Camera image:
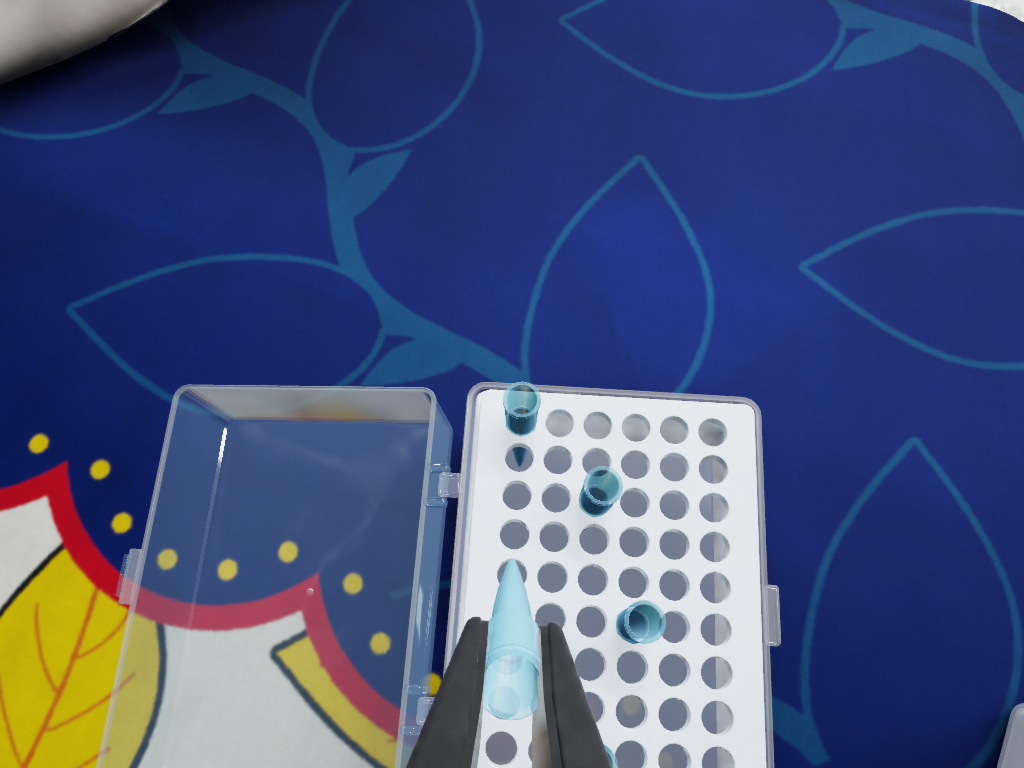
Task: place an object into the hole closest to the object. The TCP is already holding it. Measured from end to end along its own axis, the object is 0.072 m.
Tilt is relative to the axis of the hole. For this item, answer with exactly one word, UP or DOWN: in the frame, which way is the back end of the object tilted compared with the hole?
DOWN
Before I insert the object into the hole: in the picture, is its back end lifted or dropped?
Dropped
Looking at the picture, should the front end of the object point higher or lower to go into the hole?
lower
